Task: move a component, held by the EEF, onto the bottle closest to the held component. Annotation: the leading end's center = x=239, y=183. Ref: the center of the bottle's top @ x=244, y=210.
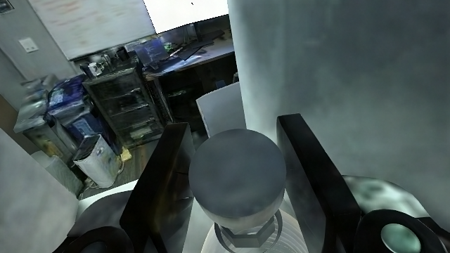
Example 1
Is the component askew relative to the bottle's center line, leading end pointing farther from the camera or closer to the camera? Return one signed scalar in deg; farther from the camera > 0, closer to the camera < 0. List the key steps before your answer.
If it were straight, the component would be seen about 36° from end-on
It's seen about 24° from end-on
Its upper end leans 36 - 24 = 12° closer to the camera, so its leading end points farther from the camera
So: 12
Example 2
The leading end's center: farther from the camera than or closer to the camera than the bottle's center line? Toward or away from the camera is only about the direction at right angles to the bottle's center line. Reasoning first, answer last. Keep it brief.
Leading end at x=239, y=183, bottle at x=244, y=210
Gap along the axis ≈ 19.7 mm
Pushed straight on, it lands at x=247, y=214
Its miss has a component of 5.0 px closer to the camera
Scale that way ≈ 2.49 px/mm
Offset = 5.0 / 2.49 = 2.0 mm
So: Closer
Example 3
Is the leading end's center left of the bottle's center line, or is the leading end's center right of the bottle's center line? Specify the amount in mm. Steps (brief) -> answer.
Leading end at x=239, y=183, bottle at x=244, y=210
Gap along the axis ≈ 19.7 mm
Pushed straight on, it lands at x=247, y=214
Its miss has a component of 1.2 px right
Scale that way ≈ 2.67 px/mm
Offset = 1.2 / 2.67 = 0.4 mm
So: 0.4 mm right
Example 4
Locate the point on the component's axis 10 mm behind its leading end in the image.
x=236, y=168
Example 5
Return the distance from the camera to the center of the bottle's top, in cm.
9.4 cm
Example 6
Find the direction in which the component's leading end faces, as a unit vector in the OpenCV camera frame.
[0.15, 0.60, 0.78]
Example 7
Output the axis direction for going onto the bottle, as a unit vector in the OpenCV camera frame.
[0.18, 0.75, 0.64]
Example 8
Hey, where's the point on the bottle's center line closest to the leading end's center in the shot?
x=237, y=178
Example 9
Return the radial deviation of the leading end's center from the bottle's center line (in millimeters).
2.0
